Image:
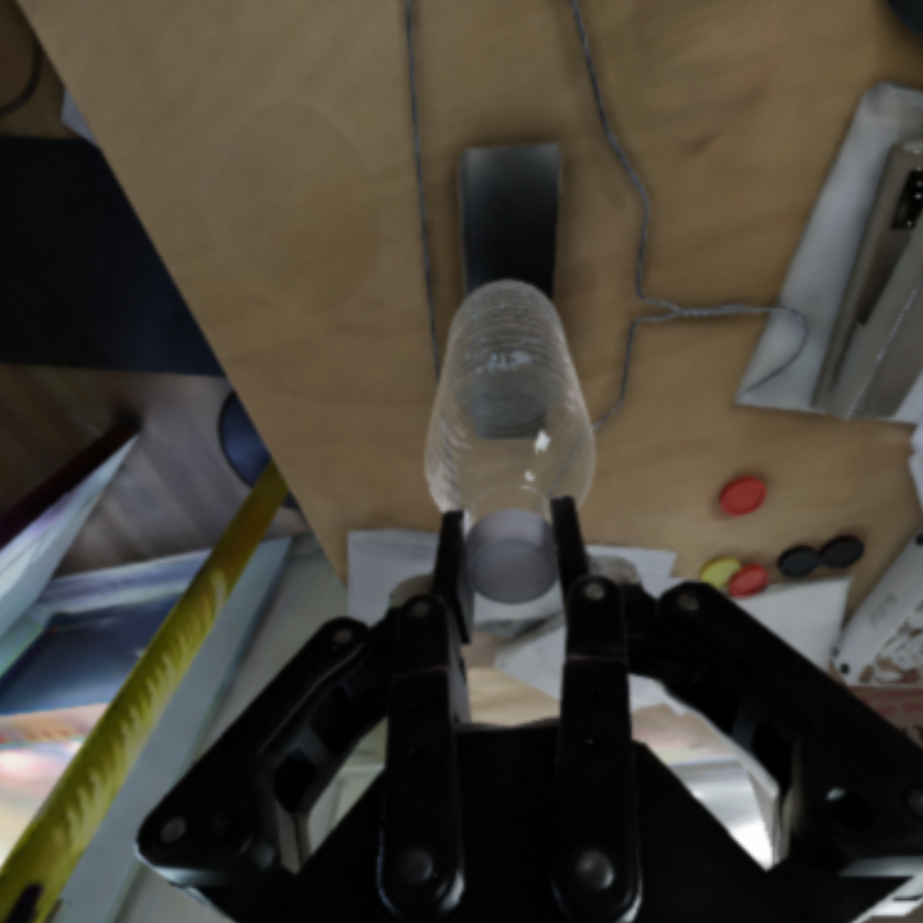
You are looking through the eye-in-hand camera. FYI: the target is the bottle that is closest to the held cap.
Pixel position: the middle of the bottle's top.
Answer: (510, 522)
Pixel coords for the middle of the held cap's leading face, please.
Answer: (511, 546)
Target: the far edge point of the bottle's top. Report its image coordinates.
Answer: (511, 556)
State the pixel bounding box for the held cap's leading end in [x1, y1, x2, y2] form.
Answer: [464, 508, 558, 580]
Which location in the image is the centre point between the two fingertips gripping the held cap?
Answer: (510, 526)
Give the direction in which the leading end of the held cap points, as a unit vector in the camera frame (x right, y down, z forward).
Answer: [0.05, -0.65, 0.76]
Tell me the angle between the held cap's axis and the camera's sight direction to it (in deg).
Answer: 40
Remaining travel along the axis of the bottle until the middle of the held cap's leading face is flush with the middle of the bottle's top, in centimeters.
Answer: 1.01 cm
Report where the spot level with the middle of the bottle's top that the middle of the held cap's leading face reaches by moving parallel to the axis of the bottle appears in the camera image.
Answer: (510, 526)
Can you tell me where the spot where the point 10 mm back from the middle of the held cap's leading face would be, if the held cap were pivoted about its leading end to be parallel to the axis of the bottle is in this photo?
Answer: (512, 568)
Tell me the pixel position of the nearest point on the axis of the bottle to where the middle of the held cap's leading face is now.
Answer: (511, 542)
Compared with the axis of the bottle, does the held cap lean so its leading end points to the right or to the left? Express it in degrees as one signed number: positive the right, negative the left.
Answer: 0
